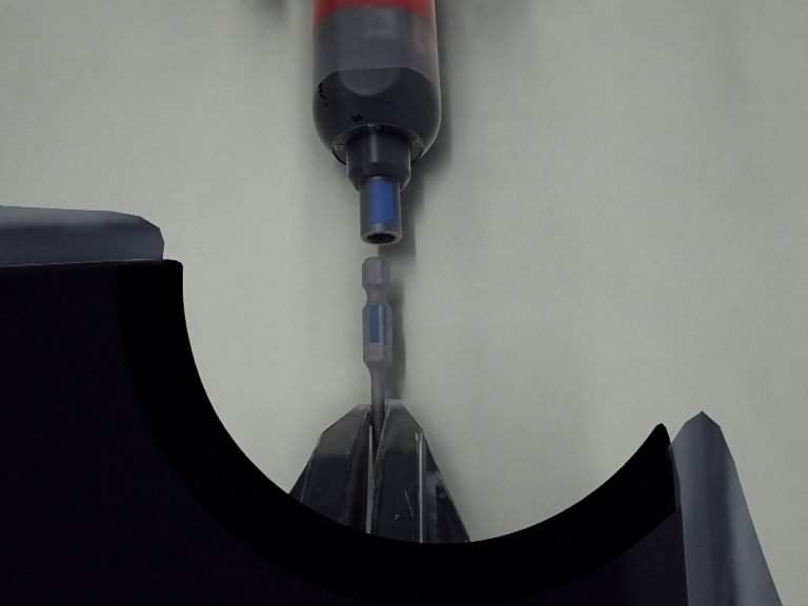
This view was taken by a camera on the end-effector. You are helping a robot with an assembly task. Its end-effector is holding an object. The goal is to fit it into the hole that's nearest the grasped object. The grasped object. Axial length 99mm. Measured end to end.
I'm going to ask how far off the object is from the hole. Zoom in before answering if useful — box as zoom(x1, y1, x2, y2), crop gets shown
zoom(260, 210, 470, 420)
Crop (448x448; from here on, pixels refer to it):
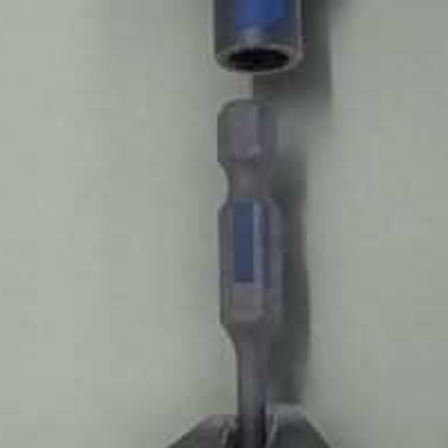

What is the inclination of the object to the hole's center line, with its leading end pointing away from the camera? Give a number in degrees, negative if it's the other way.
-1
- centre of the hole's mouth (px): (258, 60)
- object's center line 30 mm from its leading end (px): (251, 362)

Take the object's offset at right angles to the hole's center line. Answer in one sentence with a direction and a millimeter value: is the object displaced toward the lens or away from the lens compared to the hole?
It is displaced 1.8 mm away from the lens.
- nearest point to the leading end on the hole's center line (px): (259, 100)
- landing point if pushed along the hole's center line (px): (245, 66)
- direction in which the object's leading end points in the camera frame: [-0.03, -0.98, 0.21]

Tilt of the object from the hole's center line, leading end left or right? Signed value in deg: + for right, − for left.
1
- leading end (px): (246, 105)
